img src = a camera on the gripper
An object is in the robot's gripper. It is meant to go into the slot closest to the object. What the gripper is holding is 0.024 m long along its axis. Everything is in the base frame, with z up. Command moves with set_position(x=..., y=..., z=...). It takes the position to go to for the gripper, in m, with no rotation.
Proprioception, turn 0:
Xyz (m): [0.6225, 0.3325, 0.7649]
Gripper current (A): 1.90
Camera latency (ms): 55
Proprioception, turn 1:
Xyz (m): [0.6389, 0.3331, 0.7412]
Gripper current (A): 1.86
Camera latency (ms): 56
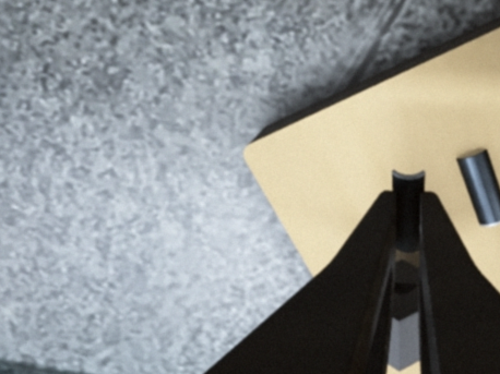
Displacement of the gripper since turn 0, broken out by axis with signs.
[0.0164, 0.0006, -0.0237]
